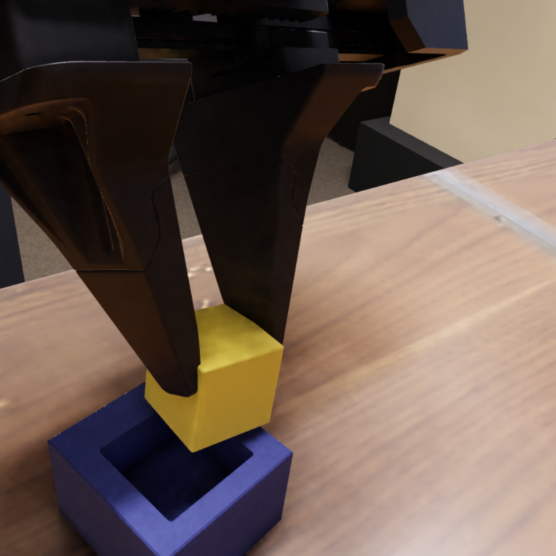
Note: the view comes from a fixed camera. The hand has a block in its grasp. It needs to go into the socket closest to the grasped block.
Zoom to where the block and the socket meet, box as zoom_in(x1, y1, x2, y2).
zoom_in(20, 226, 350, 556)
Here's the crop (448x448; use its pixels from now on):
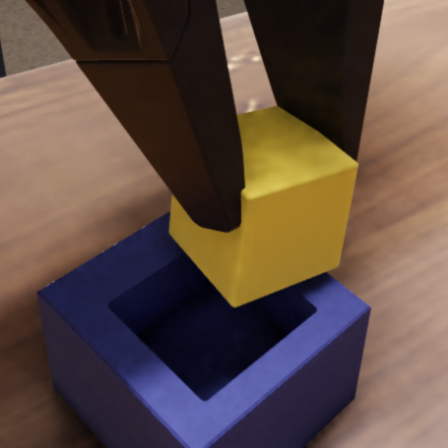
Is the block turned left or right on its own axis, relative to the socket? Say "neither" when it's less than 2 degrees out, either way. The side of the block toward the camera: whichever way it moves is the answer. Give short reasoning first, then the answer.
Across its bottom, its midline runs from (198, 270) to (303, 233)
Matched to the socket, that would run from (205, 276) to (296, 227)
So it's rolled about 10° left
Answer: left
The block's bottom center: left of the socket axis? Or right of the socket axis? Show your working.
Bottom at (253, 250), socket at (213, 307)
Gap along the axis ≈ 3.0 mm
Pushed straight in, it lands at (252, 261)
Its miss has a component of 37.7 px right
Scale that way ≈ 5.21 px/mm
Offset = 37.7 / 5.21 = 7.2 mm
Answer: right
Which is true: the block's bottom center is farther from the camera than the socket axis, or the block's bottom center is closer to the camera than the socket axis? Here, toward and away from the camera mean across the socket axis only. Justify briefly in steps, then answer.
Bottom at (253, 250), socket at (213, 307)
Gap along the axis ≈ 3.0 mm
Pushed straight in, it lands at (252, 261)
Its miss has a component of 46.3 px farther from the camera
Scale that way ≈ 4.09 px/mm
Offset = 46.3 / 4.09 = 11.3 mm
Answer: farther
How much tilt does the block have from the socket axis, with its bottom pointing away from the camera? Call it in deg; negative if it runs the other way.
-10
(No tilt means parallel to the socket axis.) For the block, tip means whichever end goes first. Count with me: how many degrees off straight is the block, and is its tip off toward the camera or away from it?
10 degrees, toward the camera.
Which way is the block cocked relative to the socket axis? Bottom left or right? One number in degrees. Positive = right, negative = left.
-4
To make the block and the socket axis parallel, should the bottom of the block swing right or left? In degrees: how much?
right, 4 degrees
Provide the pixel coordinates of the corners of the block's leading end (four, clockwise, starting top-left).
(167, 233), (270, 201), (339, 268), (233, 310)
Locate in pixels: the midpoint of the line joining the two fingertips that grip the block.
(282, 195)
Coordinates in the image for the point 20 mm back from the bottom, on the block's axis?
(265, 166)
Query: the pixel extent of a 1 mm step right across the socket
5.4
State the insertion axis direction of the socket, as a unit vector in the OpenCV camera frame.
[-0.10, 0.81, 0.58]
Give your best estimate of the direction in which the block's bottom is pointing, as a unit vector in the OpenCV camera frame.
[-0.16, 0.89, 0.43]
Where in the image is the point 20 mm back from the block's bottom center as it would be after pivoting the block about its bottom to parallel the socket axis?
(257, 176)
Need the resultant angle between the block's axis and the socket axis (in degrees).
10 degrees
